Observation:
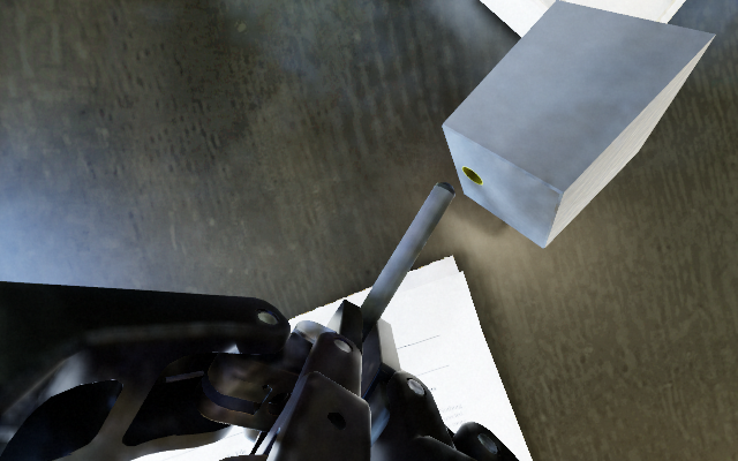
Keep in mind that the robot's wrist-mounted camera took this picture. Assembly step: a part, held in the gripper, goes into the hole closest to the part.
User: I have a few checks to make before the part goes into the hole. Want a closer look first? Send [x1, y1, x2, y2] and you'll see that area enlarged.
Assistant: [370, 110, 490, 230]
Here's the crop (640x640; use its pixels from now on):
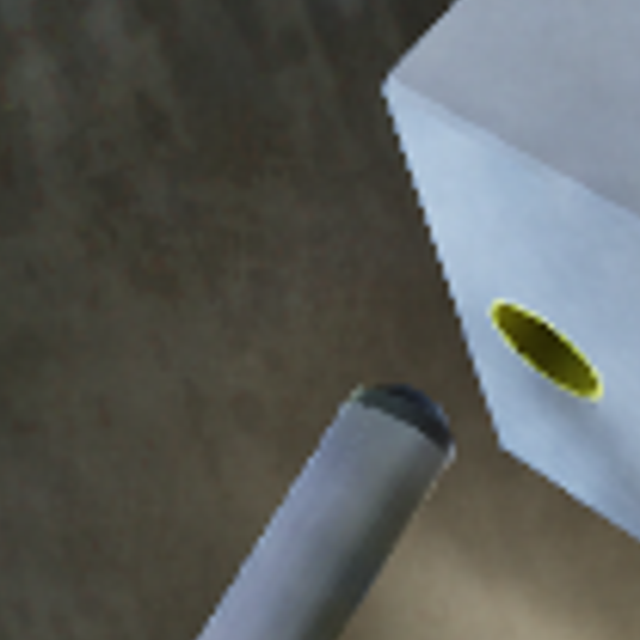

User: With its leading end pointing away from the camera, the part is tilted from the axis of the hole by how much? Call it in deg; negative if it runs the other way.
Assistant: 5

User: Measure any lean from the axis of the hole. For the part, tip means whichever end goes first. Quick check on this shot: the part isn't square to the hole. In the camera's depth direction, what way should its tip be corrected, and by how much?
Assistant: Toward the camera, 5°

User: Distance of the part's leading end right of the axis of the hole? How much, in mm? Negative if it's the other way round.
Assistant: -4

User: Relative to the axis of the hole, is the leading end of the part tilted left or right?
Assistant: left

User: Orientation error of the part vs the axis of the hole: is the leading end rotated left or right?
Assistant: left

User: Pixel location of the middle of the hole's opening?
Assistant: (545, 350)

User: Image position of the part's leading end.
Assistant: (421, 393)

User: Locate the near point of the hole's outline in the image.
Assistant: (561, 335)

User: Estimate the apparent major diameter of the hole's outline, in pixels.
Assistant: 133 px

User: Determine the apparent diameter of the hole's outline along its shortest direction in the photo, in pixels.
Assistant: 41 px

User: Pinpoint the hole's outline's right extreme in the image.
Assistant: (596, 393)

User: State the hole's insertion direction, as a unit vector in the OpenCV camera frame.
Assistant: [0.68, -0.73, -0.05]

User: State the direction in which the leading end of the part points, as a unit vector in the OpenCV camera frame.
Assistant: [0.53, -0.85, 0.05]

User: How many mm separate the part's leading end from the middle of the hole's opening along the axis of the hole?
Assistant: 8 mm

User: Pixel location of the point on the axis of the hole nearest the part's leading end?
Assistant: (467, 433)

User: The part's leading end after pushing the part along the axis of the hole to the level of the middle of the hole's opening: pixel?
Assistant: (498, 310)
